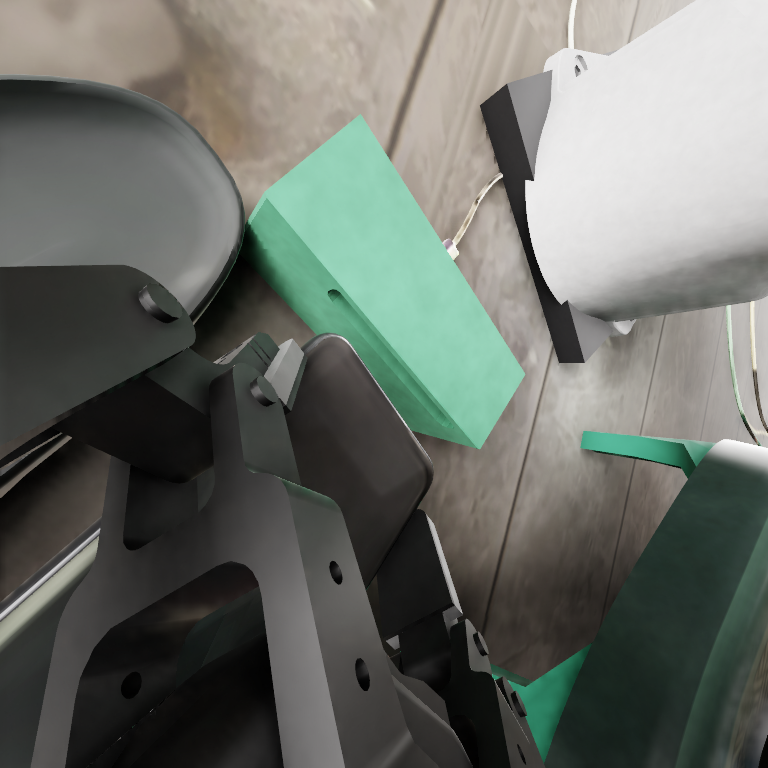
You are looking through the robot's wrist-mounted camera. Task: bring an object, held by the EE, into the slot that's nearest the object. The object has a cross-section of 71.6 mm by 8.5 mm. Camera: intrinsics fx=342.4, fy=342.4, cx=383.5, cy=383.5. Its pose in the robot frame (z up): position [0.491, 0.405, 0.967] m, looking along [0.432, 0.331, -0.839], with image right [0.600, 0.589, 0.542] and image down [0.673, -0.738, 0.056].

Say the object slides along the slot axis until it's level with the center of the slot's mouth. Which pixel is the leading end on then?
[407, 379]
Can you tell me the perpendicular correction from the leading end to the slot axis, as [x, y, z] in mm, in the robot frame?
[-6.5, -0.1, -0.1]
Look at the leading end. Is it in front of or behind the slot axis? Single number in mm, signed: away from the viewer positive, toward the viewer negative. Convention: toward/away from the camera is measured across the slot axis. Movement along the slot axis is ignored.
3.1
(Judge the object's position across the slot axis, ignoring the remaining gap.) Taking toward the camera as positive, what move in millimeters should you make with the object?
3.1 mm
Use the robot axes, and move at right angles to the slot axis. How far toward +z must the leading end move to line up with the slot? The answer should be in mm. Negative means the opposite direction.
-0.1
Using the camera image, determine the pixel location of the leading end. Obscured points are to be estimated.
[388, 404]
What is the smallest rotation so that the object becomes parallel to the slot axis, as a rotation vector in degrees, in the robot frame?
[10, 0, 8]
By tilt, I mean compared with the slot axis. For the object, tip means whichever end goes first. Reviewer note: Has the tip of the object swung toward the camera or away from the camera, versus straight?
The tip has swung 12.3° away from the camera.
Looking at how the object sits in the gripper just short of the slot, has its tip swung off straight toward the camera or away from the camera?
Its tip has swung 12.3° away from the camera.
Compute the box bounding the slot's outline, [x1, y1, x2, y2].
[328, 291, 452, 428]
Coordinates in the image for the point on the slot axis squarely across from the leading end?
[377, 392]
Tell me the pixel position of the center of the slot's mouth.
[396, 367]
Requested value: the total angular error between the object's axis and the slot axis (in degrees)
12.6 deg
